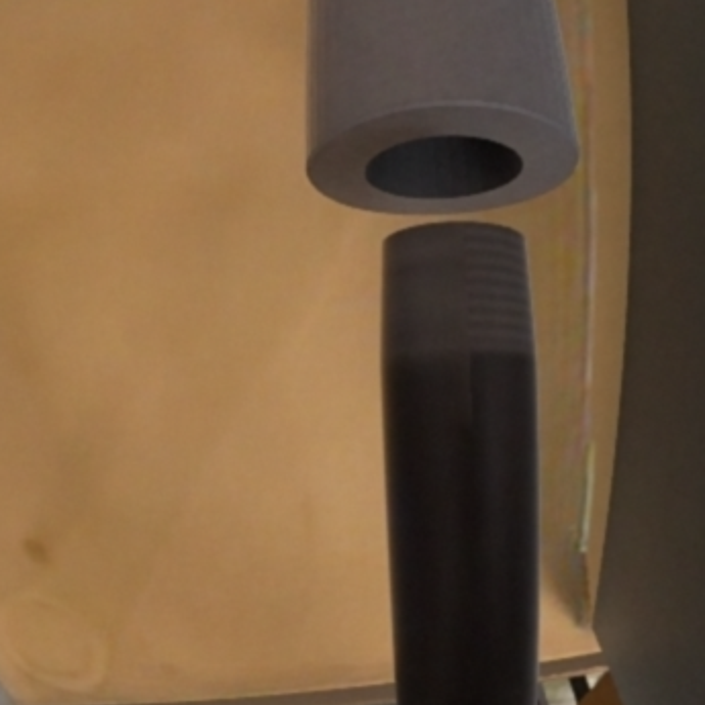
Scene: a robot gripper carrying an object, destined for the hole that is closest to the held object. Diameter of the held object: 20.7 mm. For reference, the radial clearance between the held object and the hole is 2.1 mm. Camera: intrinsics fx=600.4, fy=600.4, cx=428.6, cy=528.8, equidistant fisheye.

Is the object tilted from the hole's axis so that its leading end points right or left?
Right
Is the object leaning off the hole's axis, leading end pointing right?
Yes
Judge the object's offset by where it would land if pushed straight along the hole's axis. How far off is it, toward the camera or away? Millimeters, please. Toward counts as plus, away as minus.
+12 mm
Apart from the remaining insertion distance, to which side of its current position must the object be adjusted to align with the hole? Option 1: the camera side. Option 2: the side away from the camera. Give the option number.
2
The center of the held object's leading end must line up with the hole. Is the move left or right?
Left
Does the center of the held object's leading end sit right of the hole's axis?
Yes
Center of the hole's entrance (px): (444, 170)
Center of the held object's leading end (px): (453, 243)
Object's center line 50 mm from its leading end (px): (465, 607)
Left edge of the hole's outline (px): (365, 177)
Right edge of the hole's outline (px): (523, 167)
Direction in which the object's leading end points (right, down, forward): [-0.04, -0.98, -0.18]
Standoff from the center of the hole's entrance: 17 mm
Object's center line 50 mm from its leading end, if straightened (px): (474, 608)
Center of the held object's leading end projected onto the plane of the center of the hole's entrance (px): (445, 137)
